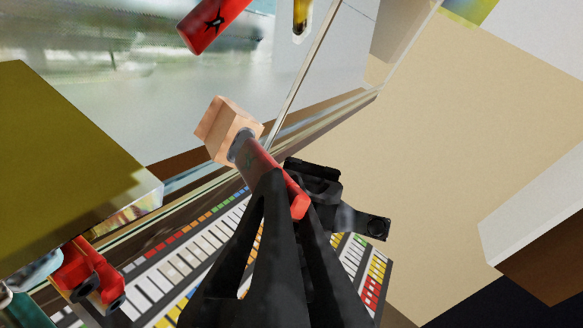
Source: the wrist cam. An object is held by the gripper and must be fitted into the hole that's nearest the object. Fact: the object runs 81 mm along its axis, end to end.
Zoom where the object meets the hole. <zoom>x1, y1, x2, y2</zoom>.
<zoom>180, 100, 280, 200</zoom>
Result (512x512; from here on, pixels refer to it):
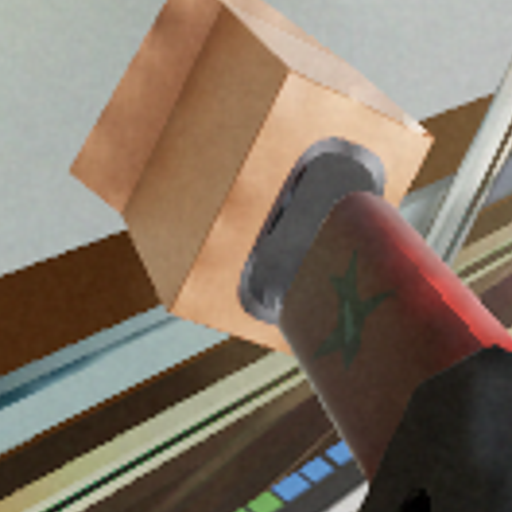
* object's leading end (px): [333, 266]
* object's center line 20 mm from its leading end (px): [378, 327]
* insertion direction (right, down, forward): [-0.43, -0.41, 0.80]
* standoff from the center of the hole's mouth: 20.5 mm
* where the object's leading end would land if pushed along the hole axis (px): [294, 213]
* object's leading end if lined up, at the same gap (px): [353, 288]

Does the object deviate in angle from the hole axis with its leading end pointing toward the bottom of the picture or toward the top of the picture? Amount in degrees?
0.3° up

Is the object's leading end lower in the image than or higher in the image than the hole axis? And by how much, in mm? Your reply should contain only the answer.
3.9 mm higher

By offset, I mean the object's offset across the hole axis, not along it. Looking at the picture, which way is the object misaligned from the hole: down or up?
Up
